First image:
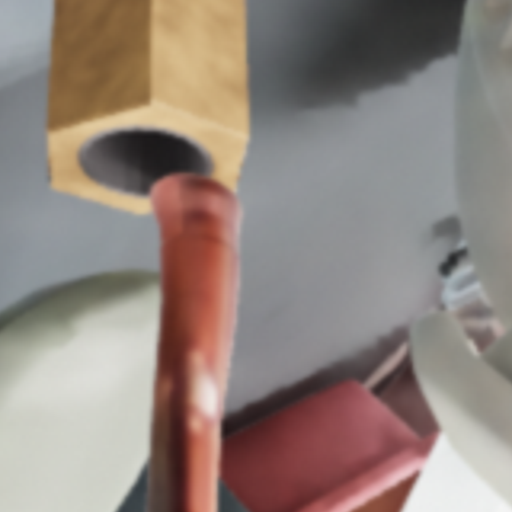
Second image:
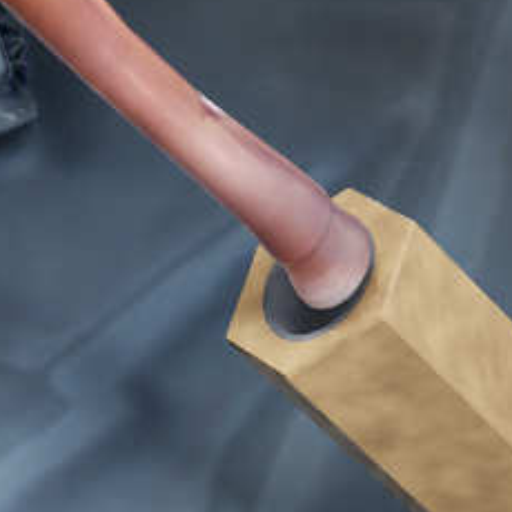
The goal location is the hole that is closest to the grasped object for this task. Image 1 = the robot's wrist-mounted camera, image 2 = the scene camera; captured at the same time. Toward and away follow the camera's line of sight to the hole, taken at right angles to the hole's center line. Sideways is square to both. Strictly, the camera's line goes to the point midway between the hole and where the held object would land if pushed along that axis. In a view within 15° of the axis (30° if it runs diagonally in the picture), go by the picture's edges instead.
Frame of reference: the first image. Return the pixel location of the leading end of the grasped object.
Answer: x=194, y=192

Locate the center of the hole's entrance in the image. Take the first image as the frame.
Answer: x=145, y=164

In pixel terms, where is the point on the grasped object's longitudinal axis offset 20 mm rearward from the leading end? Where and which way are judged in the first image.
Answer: x=194, y=354

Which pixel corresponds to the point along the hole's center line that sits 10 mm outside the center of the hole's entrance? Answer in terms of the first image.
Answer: x=144, y=241

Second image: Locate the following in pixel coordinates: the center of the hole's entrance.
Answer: x=317, y=279

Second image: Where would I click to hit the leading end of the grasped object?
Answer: x=340, y=270

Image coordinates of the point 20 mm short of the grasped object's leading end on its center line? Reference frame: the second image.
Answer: x=226, y=160

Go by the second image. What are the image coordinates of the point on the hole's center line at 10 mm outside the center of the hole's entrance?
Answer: x=262, y=226

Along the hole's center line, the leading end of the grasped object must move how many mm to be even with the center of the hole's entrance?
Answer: 2.6 mm

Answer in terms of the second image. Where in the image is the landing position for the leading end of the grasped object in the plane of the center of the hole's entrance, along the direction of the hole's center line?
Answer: x=354, y=284

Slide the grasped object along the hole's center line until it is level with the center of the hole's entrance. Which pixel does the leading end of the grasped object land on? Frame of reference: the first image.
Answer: x=194, y=172

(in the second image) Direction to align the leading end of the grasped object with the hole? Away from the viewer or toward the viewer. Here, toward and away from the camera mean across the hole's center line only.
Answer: Away

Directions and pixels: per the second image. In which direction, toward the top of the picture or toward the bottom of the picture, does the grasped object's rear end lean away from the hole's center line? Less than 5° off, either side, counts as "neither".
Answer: neither
